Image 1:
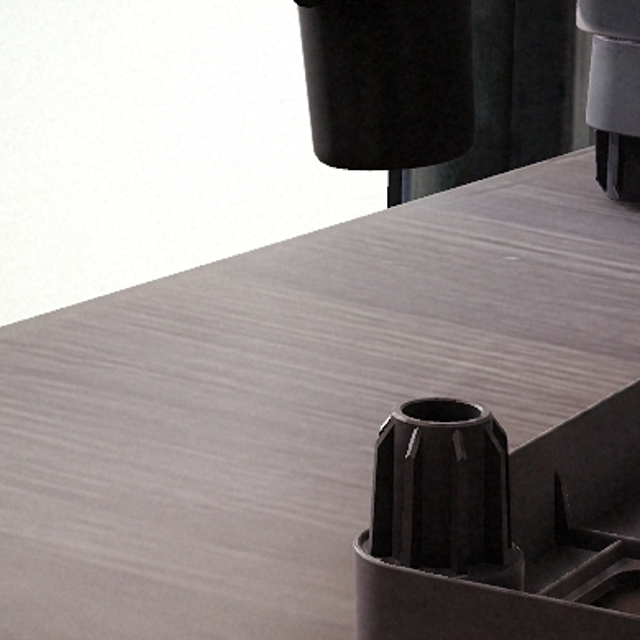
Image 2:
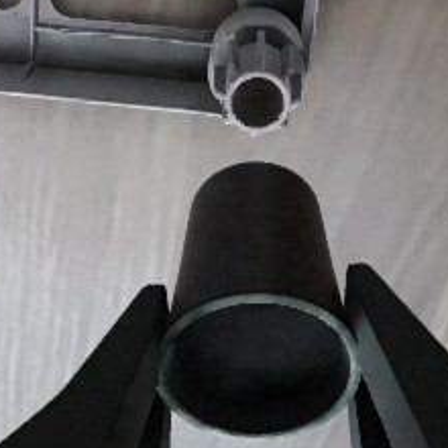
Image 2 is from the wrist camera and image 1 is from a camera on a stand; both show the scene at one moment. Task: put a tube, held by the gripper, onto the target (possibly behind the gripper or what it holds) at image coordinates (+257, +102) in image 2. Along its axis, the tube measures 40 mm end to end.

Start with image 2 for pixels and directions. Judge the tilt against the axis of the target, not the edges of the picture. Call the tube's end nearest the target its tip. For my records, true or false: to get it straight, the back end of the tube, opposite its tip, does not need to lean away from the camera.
True
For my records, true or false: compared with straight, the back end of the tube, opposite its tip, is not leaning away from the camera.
False
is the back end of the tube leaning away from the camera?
yes
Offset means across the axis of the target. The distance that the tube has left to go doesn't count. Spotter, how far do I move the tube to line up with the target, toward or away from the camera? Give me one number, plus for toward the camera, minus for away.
+8.4 mm
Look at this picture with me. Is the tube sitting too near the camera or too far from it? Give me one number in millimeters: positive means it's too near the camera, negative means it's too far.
-8.4 mm
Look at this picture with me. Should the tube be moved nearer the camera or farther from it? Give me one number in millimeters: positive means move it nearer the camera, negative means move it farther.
+8.4 mm
